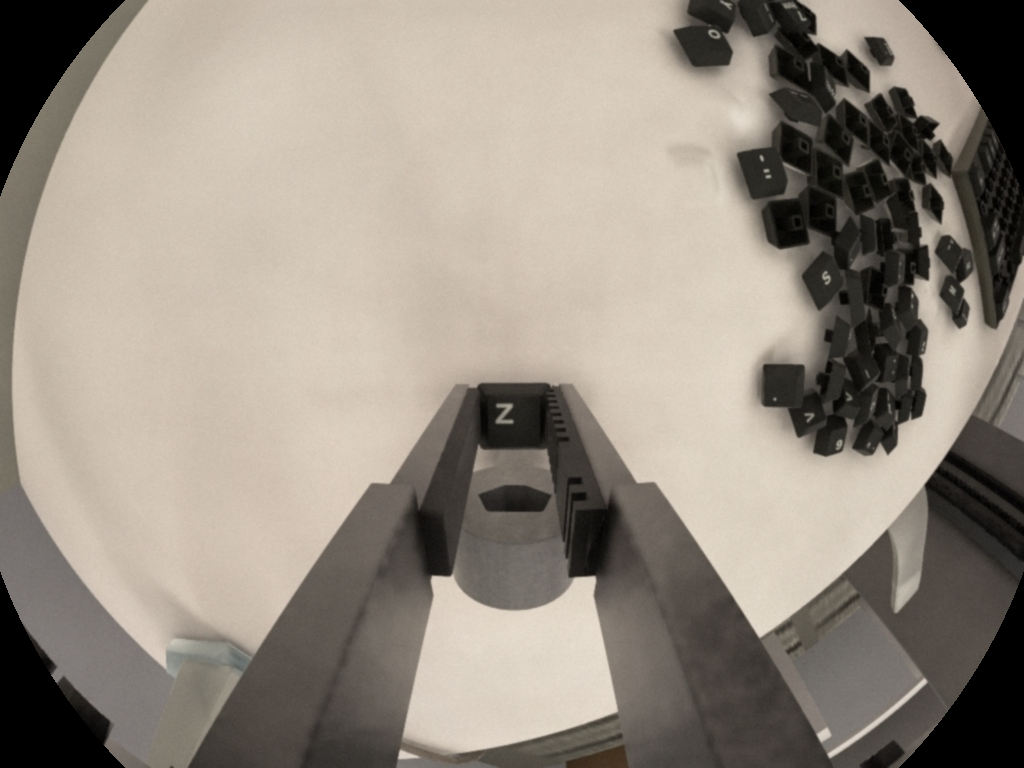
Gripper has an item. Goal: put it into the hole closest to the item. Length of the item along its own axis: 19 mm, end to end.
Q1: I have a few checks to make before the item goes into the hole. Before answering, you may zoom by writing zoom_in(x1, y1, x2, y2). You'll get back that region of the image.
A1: zoom_in(410, 340, 620, 550)
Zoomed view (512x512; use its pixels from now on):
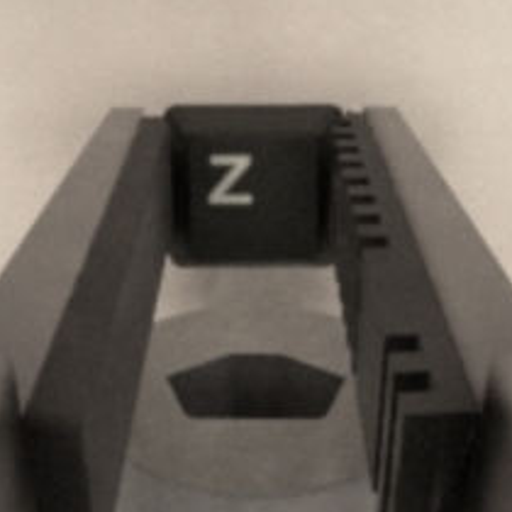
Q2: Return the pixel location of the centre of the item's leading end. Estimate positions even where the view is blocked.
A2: (254, 273)
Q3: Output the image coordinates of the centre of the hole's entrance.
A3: (255, 384)
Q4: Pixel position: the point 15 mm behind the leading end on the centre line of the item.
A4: (253, 141)
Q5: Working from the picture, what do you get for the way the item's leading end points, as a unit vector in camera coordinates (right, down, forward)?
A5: [0.01, 0.96, 0.29]
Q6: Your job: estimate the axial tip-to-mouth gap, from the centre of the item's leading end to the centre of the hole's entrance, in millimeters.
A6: 9.9 mm
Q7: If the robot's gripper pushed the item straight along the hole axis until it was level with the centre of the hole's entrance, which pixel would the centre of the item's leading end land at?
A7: (253, 351)
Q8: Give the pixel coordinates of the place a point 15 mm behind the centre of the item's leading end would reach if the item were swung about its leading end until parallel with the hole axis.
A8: (255, 141)
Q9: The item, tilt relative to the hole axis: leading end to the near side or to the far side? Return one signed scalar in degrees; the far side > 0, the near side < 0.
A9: 0
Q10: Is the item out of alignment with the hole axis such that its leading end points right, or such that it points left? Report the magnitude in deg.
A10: Right, 1°
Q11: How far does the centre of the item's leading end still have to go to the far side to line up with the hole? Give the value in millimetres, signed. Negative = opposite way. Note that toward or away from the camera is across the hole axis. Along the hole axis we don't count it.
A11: -6.6
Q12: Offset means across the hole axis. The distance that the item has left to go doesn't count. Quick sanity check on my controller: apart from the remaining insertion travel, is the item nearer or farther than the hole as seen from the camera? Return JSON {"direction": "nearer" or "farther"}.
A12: {"direction": "farther"}
